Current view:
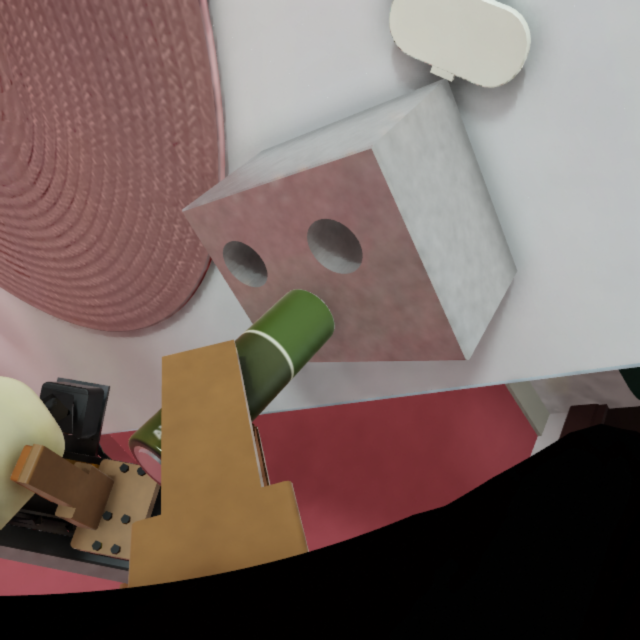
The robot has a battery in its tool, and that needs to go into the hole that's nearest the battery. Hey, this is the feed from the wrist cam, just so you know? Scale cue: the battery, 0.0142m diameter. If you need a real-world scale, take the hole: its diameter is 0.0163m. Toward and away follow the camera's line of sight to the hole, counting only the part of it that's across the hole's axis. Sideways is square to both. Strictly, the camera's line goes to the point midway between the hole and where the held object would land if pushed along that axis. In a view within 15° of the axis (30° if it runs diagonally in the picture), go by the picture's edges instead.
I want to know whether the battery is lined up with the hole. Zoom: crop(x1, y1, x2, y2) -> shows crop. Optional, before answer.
crop(230, 170, 470, 410)
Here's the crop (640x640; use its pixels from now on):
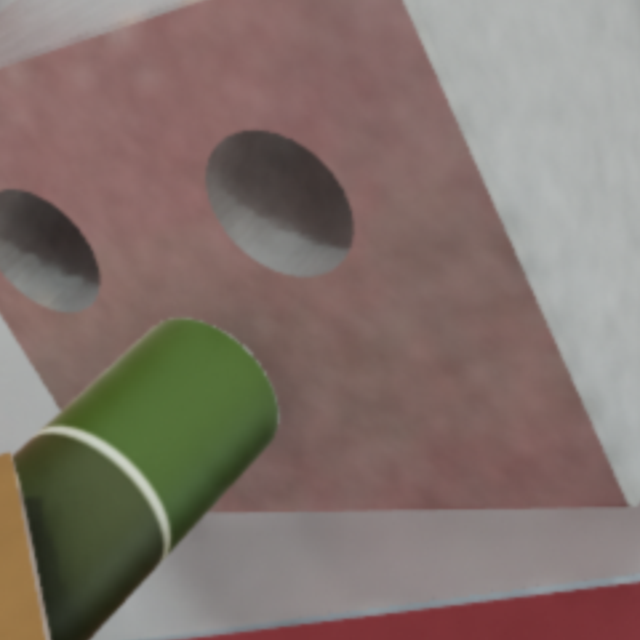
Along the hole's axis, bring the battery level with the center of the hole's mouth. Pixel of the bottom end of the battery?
(336, 243)
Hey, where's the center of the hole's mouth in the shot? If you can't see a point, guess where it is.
(278, 205)
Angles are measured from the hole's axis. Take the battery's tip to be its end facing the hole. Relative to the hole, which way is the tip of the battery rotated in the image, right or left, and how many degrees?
Right, 3 degrees
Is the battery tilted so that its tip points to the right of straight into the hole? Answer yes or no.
yes
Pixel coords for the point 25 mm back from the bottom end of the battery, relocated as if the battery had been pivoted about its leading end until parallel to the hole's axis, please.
(52, 569)
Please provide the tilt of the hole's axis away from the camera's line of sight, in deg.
46 degrees
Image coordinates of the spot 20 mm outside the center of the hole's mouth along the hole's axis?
(164, 326)
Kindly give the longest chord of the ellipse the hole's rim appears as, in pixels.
170 px
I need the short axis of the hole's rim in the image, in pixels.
118 px
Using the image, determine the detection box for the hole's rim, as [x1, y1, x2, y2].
[206, 130, 353, 276]
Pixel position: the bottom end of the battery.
(222, 374)
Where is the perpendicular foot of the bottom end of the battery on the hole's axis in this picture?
(159, 331)
